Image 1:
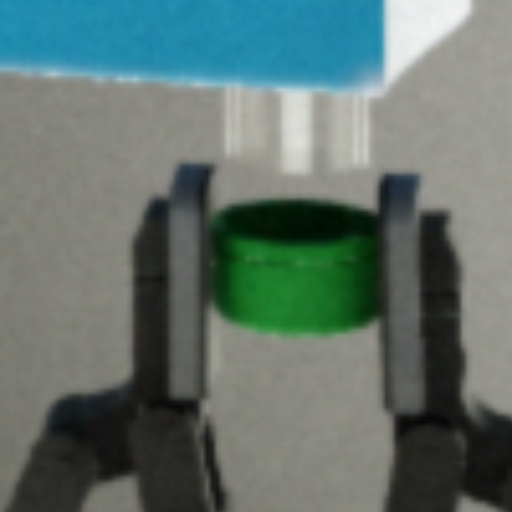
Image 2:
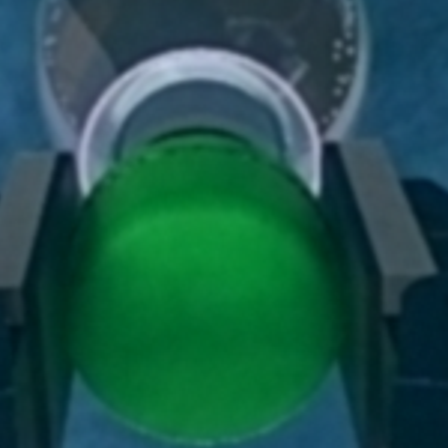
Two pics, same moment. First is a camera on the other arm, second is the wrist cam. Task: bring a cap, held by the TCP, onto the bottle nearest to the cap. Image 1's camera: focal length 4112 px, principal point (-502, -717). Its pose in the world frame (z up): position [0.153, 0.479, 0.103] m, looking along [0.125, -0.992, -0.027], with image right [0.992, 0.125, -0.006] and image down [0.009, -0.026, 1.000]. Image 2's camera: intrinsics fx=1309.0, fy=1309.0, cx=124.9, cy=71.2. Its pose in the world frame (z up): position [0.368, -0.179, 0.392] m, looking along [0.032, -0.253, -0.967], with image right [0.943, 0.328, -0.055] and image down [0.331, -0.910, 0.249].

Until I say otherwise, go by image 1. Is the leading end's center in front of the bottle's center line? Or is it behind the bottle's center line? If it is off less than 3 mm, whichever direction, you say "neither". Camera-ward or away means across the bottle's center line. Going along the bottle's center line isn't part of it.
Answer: neither
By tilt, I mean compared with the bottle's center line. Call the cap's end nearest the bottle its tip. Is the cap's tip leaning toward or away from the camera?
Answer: It's leaning toward the camera.
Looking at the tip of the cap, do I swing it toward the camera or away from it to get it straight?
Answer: Away
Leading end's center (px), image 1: (296, 221)
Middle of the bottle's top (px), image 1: (296, 160)
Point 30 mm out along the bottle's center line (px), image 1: (296, 330)
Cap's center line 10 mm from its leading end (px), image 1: (298, 276)
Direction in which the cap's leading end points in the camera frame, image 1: [-0.03, -1.00, -0.04]
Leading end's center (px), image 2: (200, 256)
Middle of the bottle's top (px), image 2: (199, 210)
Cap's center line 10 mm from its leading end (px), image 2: (202, 297)
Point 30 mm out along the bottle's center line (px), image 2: (199, 313)
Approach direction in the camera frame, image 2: [0.05, -0.25, 0.97]
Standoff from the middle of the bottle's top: 11.1 mm
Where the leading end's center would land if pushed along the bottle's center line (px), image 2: (200, 222)
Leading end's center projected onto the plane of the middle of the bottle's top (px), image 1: (296, 158)
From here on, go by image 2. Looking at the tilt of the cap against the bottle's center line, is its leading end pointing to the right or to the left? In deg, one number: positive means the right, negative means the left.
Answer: -1.2
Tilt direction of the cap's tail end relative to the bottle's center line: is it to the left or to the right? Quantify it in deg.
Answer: 1.2 degrees right
